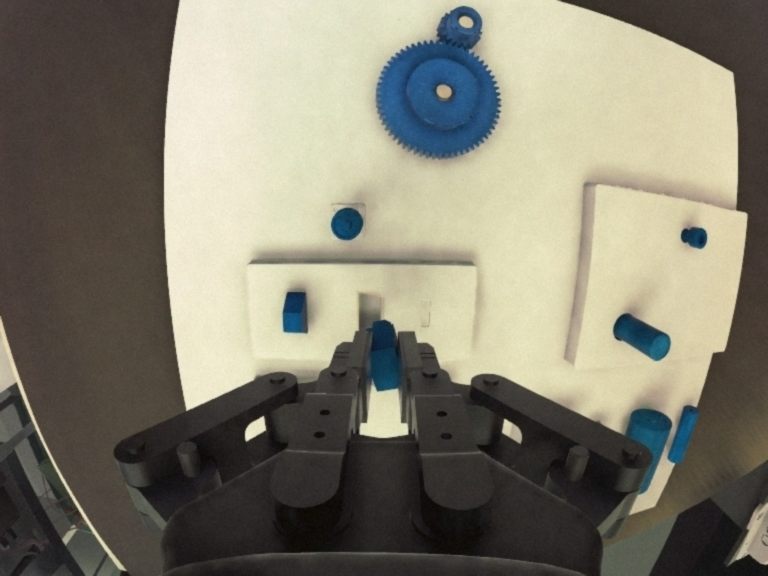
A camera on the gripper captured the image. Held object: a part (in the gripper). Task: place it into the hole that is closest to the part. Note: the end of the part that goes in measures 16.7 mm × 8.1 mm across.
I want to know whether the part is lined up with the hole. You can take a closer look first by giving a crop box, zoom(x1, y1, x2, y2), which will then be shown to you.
zoom(320, 250, 470, 400)
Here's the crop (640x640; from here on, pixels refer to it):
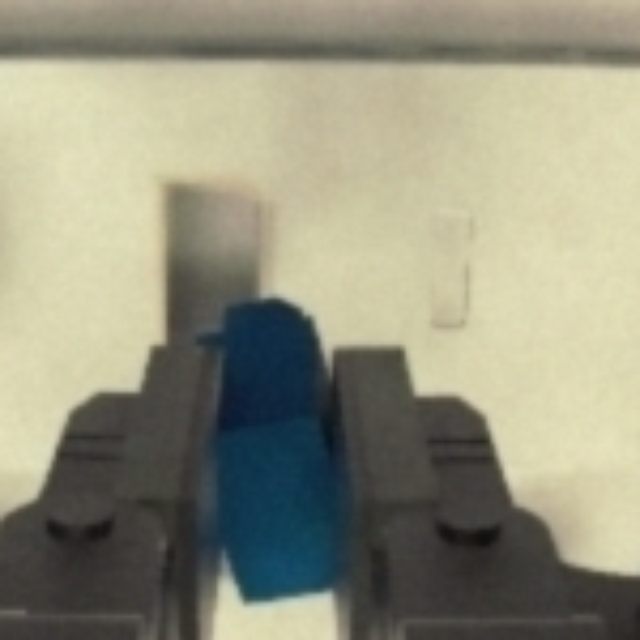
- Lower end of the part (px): (279, 364)
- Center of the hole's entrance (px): (213, 266)
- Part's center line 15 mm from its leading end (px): (278, 448)
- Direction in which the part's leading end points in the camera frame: [0.01, -0.45, 0.89]
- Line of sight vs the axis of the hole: 17°
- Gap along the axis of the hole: 2.01 cm
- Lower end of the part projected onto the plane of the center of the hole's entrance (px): (268, 305)
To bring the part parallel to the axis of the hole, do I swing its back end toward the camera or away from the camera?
Toward
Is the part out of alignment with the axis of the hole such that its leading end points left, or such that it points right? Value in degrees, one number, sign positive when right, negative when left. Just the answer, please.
5
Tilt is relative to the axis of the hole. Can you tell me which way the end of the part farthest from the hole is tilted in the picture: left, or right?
Left
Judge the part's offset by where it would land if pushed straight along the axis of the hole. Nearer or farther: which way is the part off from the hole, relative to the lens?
Farther
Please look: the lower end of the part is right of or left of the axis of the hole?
Right
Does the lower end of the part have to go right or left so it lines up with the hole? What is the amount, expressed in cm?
0.57 cm left
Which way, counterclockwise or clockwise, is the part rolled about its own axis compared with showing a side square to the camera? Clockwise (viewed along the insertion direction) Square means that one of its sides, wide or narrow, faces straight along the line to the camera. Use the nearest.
Counterclockwise
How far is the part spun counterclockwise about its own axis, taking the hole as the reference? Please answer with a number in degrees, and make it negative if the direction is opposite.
14
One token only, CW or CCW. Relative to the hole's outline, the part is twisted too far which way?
CCW
